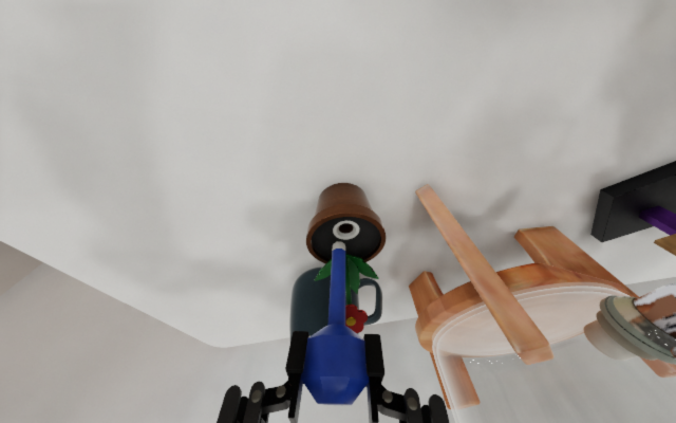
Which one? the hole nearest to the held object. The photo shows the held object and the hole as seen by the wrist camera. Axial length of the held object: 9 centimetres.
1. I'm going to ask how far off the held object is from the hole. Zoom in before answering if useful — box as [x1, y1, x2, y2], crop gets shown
[270, 190, 380, 300]
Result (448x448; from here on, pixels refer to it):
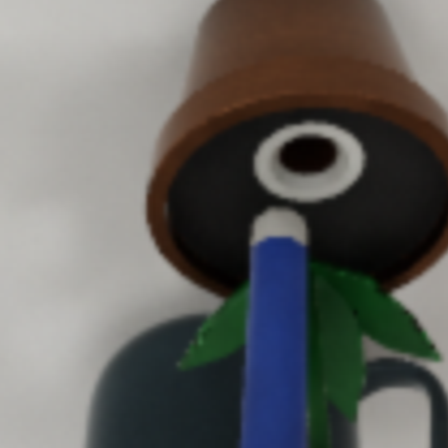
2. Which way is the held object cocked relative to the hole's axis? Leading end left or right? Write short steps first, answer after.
Leading end at (280, 221)
30 mm back along its center line: (276, 371)
If it were straight, that would be at (287, 363)
The difference has a component of 12.7 px left
At about 6.15 px/mm, that's 12.7 / 6.15 = 2.1 mm
Its tail end leans asin(2.1 / 30) = 4° that way, so its leading end points right
Final answer: right
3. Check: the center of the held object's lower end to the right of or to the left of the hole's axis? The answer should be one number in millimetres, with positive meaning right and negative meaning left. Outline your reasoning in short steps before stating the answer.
Leading end at (280, 221), hole at (309, 163)
Gap along the axis ≈ 14.7 mm
Pushed straight in, it lands at (277, 166)
Its miss has a component of 32.0 px left
Scale that way ≈ 4.95 px/mm
Offset = 32.0 / 4.95 = 6.5 mm
Final answer: -6.5
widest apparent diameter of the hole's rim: 74 px
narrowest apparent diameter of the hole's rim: 52 px
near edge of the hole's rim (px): (307, 136)
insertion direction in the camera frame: [-0.04, -0.64, 0.77]
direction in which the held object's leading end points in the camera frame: [0.03, -0.70, 0.71]
